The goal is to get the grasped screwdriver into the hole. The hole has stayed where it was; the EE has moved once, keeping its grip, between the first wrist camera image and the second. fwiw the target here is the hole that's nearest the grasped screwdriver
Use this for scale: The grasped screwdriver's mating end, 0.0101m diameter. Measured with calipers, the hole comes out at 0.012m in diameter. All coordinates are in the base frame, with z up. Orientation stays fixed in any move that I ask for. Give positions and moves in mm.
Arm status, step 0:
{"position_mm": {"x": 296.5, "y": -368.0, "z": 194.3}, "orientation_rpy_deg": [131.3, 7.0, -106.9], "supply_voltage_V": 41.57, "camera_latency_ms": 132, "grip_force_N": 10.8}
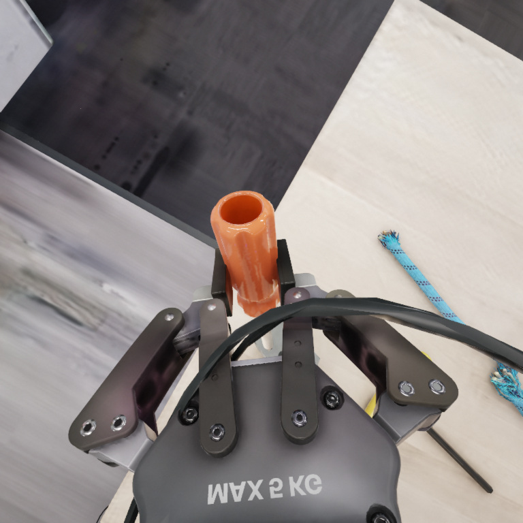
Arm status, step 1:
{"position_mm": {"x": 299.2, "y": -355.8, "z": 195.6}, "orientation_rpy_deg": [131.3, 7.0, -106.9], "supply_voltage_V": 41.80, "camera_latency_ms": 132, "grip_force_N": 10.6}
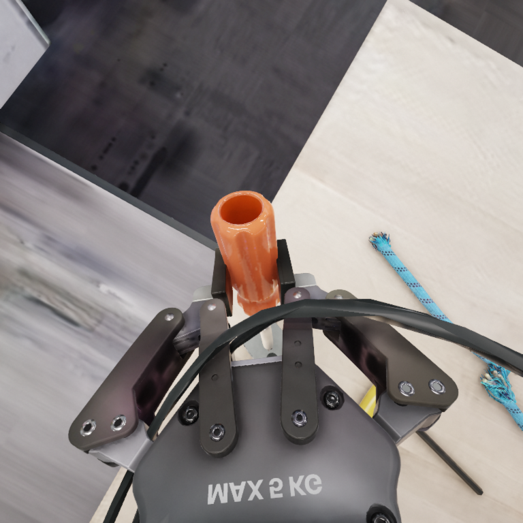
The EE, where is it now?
{"x": 299.2, "y": -355.8, "z": 195.6}

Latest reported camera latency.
132 ms

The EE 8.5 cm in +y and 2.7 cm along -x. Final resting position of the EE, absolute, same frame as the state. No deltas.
{"x": 272.2, "y": -270.8, "z": 195.6}
